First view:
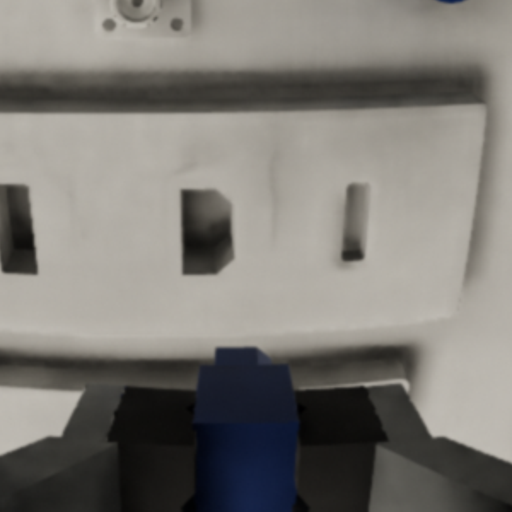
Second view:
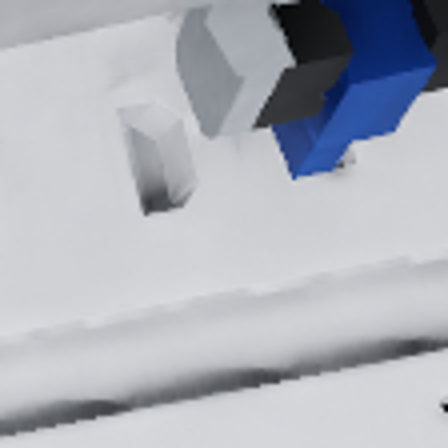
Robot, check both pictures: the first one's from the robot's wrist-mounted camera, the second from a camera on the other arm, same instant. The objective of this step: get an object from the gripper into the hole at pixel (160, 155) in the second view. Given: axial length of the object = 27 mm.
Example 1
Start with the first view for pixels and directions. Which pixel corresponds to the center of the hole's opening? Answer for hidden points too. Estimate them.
[208, 233]

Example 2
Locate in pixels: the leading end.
[243, 395]

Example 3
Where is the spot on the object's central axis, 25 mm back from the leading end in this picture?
[245, 488]

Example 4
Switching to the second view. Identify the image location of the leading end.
[301, 127]

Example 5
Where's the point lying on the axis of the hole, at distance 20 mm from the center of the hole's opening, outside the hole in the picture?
[213, 107]

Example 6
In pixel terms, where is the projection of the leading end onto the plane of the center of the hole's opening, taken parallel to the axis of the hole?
[200, 208]

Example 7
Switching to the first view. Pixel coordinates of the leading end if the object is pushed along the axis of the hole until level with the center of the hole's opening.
[230, 277]

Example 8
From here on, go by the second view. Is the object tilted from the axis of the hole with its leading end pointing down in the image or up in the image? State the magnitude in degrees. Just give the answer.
down, 13 deg

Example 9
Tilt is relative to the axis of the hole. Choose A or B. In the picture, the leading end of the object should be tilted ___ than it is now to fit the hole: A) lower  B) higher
B

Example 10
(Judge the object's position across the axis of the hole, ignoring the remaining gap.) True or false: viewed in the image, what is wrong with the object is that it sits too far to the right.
True

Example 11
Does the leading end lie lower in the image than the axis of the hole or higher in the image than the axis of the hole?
lower

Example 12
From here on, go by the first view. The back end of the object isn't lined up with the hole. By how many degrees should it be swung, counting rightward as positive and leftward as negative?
+3°

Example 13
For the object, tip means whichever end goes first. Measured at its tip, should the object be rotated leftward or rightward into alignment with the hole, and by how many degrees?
Leftward, 3°
